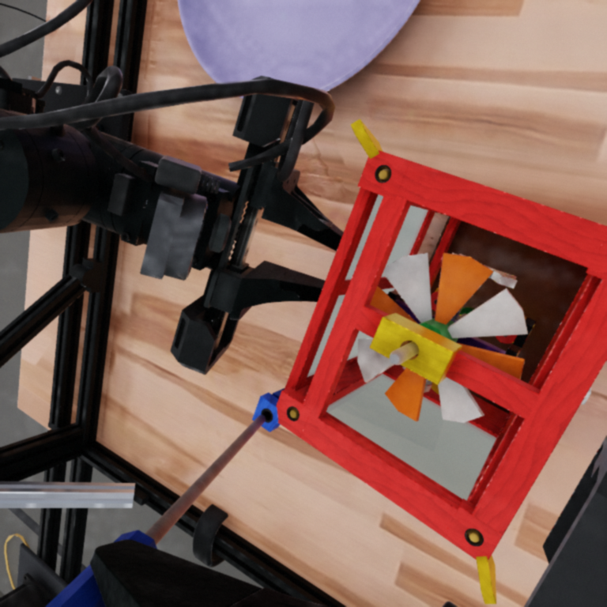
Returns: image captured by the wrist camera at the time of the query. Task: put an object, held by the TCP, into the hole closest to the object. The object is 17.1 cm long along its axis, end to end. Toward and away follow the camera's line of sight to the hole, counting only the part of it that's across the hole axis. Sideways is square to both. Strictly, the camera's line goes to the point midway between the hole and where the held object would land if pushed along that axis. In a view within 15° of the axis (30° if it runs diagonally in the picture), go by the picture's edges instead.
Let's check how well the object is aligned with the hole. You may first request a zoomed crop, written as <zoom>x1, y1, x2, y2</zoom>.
<zoom>210, 370, 310, 470</zoom>
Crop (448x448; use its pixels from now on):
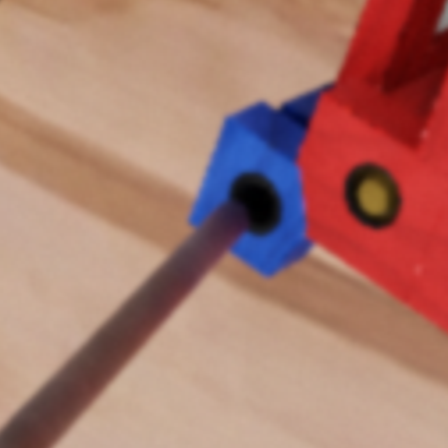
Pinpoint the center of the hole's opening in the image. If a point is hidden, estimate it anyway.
x=255, y=203
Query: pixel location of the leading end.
x=238, y=211
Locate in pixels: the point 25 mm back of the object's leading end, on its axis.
x=180, y=273
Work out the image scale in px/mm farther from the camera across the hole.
6.4
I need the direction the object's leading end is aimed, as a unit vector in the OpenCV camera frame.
[0.17, -0.03, 0.99]
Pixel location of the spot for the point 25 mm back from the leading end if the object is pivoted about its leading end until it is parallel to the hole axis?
x=106, y=277
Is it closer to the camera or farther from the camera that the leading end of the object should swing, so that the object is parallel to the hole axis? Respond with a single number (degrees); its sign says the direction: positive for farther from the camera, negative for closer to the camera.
-20
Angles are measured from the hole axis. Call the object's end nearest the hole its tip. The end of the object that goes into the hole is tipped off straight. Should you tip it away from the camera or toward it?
toward
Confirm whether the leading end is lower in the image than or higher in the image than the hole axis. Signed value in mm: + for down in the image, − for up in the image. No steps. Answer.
0
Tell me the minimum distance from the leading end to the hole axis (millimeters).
0
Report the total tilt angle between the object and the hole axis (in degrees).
21
